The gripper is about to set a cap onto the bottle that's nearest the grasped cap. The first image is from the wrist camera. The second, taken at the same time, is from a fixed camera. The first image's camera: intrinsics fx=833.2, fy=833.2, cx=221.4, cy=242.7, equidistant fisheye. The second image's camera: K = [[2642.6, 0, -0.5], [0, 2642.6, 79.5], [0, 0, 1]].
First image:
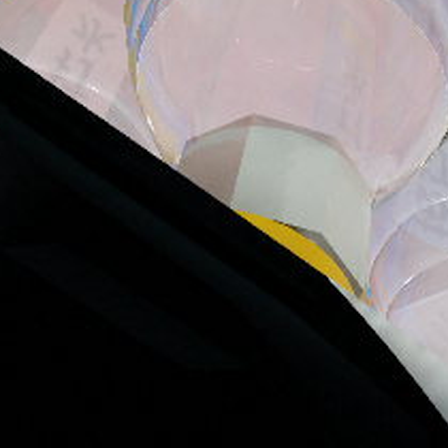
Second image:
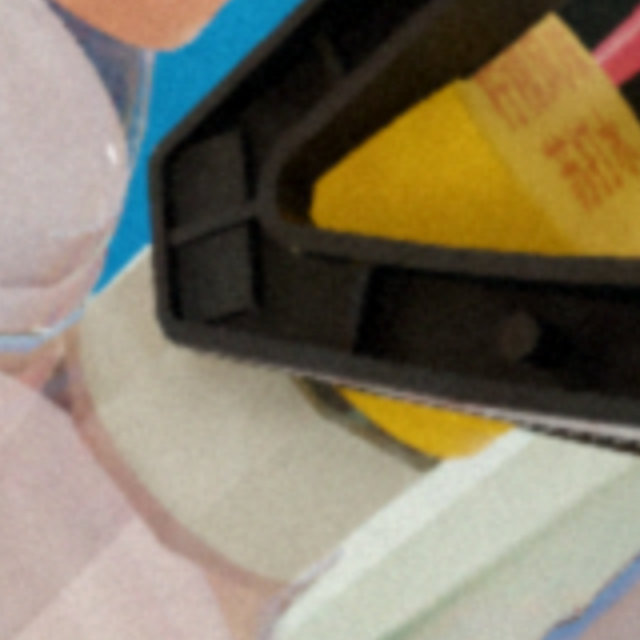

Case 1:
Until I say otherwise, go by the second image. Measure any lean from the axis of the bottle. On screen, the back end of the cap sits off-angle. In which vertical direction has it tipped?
Down
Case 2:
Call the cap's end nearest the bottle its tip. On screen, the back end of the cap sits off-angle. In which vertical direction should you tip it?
Up
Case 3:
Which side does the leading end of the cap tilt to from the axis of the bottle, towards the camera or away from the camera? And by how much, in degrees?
1° towards
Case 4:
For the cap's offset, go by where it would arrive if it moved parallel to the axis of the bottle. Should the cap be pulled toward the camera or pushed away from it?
pulled
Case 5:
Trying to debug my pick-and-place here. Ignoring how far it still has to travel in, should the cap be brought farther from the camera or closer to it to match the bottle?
Closer
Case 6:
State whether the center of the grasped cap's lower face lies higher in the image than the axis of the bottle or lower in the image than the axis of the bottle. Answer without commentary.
Higher
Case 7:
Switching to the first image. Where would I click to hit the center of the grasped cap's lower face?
(223, 312)
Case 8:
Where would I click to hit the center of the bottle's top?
(251, 288)
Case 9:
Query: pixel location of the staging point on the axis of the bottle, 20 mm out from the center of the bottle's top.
(218, 440)
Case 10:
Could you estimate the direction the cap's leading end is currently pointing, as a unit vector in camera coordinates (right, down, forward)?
[0.20, -0.66, 0.73]
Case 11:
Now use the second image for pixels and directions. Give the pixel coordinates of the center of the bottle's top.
(341, 320)
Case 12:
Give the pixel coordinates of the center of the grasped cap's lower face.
(353, 265)
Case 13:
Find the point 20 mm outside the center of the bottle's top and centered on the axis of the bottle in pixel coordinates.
(548, 143)
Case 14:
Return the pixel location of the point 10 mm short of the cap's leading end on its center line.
(464, 189)
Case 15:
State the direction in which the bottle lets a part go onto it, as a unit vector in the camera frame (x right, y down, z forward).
[-0.63, 0.63, 0.45]
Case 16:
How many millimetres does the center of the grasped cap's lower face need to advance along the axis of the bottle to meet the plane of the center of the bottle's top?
2 mm
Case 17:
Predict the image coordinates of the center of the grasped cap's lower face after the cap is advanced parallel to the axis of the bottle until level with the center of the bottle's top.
(331, 284)
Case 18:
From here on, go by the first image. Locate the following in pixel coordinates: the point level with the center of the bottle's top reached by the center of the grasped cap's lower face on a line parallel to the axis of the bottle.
(227, 296)
